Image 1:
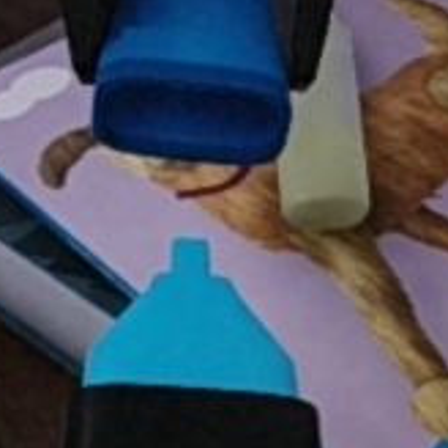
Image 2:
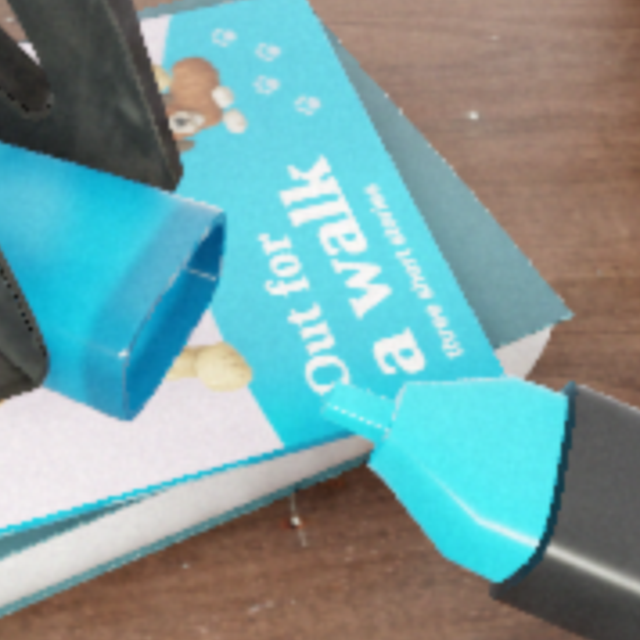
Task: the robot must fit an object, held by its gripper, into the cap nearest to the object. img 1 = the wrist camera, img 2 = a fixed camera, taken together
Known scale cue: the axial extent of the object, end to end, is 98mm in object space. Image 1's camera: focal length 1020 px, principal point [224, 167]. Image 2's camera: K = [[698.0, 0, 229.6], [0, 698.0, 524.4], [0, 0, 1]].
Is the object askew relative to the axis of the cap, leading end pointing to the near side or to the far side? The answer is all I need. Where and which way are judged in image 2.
Near side
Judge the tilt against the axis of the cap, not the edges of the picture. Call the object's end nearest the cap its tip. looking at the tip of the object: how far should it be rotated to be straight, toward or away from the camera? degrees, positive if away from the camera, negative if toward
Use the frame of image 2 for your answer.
+5°
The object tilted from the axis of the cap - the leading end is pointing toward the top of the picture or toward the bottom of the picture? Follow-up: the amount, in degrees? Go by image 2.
Up, 3°
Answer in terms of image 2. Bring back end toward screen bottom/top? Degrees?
Toward screen top, 3°
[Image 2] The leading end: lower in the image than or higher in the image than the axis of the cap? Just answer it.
Lower
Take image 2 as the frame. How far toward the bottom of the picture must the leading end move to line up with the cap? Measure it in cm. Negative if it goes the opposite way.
-0.3
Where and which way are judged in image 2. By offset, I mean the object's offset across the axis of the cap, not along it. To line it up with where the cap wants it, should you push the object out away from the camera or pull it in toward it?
Pull in
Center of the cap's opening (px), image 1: [191, 123]
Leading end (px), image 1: [190, 238]
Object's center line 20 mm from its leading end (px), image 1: [190, 377]
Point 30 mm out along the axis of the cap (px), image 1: [190, 287]
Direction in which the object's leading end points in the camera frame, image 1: [-0.03, -0.72, 0.69]
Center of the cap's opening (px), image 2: [178, 315]
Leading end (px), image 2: [322, 394]
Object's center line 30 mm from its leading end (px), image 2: [570, 503]
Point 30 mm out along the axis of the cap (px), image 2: [439, 412]
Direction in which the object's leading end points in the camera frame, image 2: [-0.91, -0.41, 0.03]
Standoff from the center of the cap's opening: 1.8 cm
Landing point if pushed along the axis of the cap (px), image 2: [179, 341]
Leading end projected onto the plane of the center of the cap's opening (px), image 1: [190, 148]
